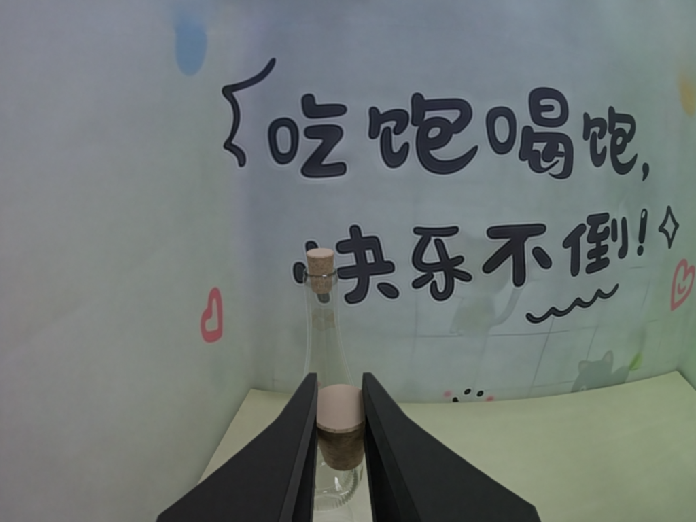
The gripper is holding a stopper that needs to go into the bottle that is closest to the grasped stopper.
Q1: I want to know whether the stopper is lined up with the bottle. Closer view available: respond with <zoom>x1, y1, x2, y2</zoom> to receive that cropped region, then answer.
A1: <zoom>270, 342, 450, 522</zoom>
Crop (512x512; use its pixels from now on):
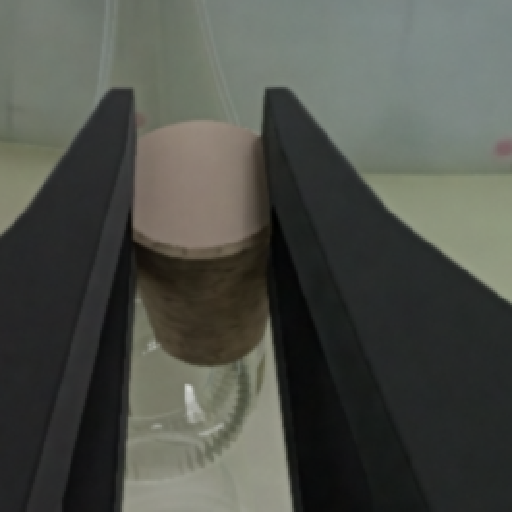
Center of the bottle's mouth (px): x=139, y=353
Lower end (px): x=209, y=322
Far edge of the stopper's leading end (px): x=203, y=277
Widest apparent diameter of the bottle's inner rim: 154 px
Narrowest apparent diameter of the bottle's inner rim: 120 px
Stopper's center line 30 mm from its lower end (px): x=201, y=198
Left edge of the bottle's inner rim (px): x=62, y=356
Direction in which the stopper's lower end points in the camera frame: [0.02, 0.92, 0.38]
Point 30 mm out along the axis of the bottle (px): x=121, y=224
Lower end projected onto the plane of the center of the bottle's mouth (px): x=209, y=327
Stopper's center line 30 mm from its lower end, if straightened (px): x=203, y=188
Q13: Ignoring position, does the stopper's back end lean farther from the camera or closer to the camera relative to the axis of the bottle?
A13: Closer
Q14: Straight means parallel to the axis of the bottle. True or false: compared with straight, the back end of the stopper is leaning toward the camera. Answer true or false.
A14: true
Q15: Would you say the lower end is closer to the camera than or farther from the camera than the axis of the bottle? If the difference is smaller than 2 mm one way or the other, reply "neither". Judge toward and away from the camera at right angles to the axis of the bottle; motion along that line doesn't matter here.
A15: Farther
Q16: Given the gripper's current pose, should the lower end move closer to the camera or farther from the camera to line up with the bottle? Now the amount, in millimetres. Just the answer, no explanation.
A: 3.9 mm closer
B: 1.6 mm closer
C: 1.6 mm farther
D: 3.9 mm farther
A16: A
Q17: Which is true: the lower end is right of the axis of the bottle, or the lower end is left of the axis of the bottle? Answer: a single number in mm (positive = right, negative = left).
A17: 10.4
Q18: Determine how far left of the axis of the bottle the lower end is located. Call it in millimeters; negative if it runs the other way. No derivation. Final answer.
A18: -10.4
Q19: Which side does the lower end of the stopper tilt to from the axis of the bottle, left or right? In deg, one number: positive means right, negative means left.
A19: 1
